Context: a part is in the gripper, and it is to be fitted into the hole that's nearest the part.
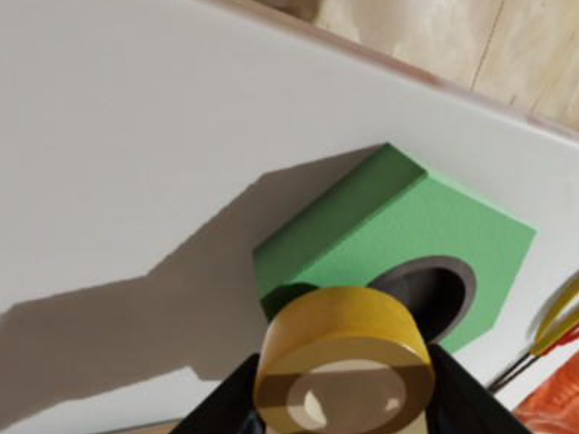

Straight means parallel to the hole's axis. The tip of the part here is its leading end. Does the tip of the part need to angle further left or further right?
Further left

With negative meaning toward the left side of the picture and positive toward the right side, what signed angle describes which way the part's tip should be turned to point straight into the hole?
-9.4°

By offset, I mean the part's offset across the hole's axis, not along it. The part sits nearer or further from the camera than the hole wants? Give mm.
Nearer, 16.5 mm.

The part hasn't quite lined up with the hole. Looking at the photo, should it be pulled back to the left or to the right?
It should be pulled back to the right.

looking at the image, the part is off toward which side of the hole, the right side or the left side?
the left side

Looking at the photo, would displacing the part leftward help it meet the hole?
No

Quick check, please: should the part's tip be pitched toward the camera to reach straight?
Yes

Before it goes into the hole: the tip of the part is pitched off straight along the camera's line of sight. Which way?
Away from the lens

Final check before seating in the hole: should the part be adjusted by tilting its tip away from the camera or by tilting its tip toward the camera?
It should be adjusted by tilting its tip 13.8° toward the camera.
